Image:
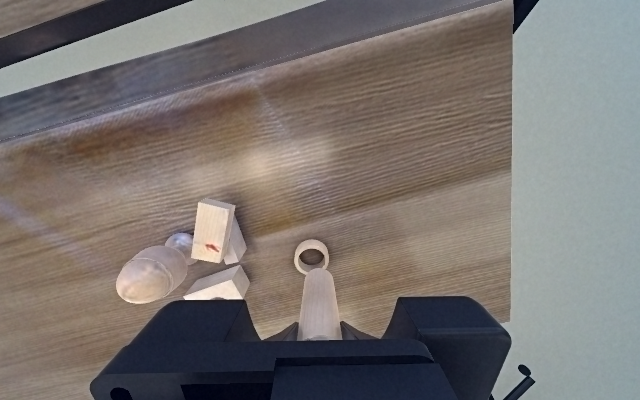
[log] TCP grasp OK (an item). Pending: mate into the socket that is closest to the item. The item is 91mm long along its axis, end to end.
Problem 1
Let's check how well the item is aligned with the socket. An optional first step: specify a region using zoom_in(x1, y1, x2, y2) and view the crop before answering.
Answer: zoom_in(250, 220, 420, 390)
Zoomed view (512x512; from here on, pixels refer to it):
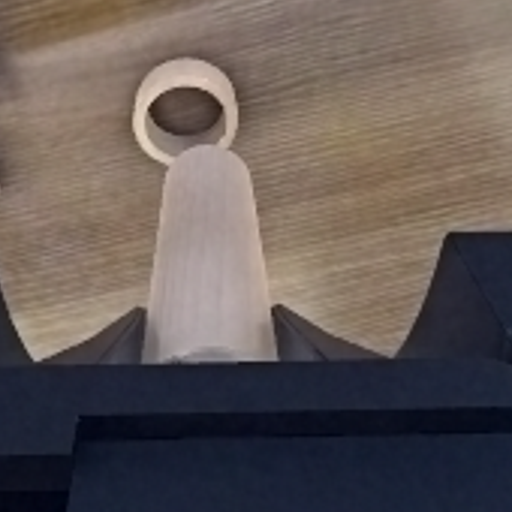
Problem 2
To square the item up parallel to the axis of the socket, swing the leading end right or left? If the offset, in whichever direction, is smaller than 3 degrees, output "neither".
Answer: neither
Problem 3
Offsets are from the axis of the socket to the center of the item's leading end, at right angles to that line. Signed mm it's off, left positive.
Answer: -7.6 mm
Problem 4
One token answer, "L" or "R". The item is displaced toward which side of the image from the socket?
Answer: R
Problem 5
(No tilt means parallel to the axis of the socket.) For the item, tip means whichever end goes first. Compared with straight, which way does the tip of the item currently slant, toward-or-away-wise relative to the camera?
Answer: Away from the camera
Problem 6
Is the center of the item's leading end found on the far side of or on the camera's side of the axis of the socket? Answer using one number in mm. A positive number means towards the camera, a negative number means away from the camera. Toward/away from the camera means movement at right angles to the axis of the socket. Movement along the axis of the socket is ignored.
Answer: -4.3
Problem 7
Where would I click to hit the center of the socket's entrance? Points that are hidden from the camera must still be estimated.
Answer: (185,122)
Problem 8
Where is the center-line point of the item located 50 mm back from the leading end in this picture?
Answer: (208,281)
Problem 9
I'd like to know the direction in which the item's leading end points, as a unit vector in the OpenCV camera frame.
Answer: [-0.01, -0.10, 1.00]
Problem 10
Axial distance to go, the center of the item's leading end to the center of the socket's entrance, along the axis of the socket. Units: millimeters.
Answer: 32.9 mm
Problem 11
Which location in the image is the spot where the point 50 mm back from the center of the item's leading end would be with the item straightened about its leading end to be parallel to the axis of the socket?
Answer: (214,310)
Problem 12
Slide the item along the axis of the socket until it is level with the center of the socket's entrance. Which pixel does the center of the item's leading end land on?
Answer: (205,131)
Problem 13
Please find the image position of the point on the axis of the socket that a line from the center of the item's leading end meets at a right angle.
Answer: (185,176)
